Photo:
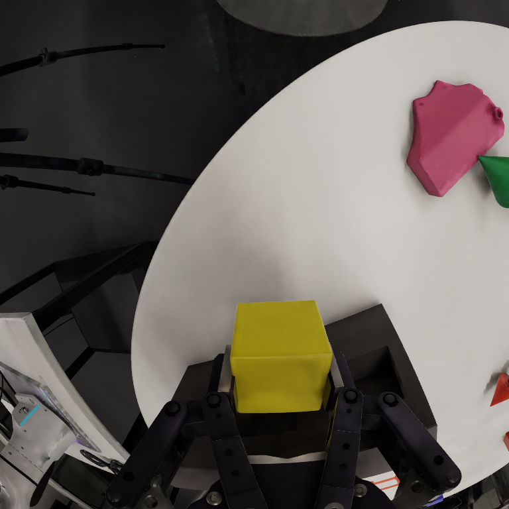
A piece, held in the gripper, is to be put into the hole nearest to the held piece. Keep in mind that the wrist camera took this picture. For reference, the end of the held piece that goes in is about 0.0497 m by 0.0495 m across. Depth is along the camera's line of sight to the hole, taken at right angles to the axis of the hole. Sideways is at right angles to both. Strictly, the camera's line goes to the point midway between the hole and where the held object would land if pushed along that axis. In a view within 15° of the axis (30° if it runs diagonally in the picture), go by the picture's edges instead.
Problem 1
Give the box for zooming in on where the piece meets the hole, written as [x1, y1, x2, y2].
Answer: [180, 249, 440, 509]
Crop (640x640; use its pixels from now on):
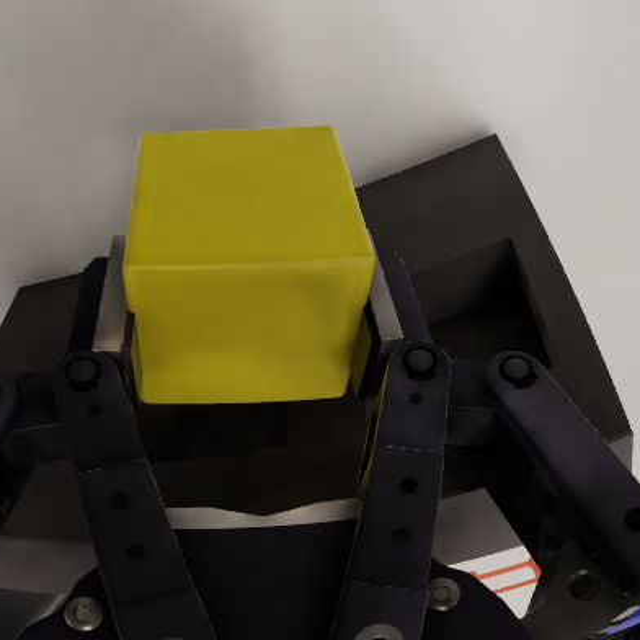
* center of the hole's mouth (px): (210, 389)
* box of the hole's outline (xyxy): [122, 311, 291, 466]
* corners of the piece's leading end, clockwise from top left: (152, 268), (318, 263), (344, 399), (140, 406)
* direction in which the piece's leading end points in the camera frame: [0.04, 0.92, 0.39]
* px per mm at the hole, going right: 3.3
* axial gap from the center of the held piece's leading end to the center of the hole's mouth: 26 mm
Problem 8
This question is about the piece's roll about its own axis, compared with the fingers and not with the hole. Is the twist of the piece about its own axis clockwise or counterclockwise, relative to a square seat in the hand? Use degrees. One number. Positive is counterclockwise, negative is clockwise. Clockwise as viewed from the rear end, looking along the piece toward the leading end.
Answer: 0
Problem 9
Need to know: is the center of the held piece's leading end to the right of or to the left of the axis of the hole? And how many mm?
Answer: right, 17 mm
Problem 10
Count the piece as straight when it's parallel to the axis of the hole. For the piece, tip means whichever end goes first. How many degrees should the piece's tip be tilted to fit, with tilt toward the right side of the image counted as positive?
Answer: 20°
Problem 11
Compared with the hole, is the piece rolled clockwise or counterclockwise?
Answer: counterclockwise
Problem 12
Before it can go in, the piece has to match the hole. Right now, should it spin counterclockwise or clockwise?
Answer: clockwise
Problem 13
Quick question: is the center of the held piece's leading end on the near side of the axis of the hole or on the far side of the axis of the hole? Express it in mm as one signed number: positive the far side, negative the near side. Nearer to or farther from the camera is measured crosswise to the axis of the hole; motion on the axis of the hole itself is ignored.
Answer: -14
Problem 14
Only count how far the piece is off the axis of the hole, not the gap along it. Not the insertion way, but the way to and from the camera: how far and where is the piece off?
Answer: 14 mm too close to the camera
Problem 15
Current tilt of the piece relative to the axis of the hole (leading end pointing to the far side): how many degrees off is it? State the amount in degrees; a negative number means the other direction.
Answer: 16
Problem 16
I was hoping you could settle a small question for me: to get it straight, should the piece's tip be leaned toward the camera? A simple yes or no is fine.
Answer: Yes
